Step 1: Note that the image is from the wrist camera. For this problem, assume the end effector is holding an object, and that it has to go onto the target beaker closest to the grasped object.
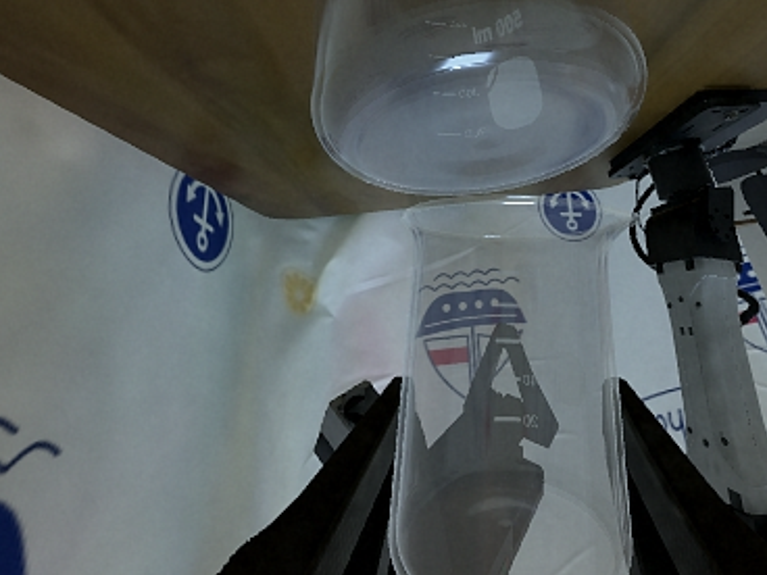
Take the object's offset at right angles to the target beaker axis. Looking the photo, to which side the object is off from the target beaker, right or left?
Right
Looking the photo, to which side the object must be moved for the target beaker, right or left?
Left
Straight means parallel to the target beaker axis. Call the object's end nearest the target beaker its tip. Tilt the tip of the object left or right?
Left
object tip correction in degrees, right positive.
-10
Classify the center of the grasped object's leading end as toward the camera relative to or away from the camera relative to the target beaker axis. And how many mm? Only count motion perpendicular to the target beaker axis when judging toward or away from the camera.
away, 7 mm
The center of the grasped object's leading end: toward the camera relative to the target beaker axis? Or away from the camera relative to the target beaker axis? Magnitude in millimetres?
away, 7 mm
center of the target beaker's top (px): (489, 154)
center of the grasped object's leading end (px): (516, 220)
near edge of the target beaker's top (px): (469, 66)
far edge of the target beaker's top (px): (498, 193)
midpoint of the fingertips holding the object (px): (507, 391)
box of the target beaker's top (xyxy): [338, 62, 634, 197]
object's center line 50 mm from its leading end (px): (517, 432)
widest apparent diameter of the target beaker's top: 299 px
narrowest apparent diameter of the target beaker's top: 127 px
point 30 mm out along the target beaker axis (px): (507, 265)
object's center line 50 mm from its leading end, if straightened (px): (555, 431)
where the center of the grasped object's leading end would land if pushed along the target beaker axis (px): (506, 161)
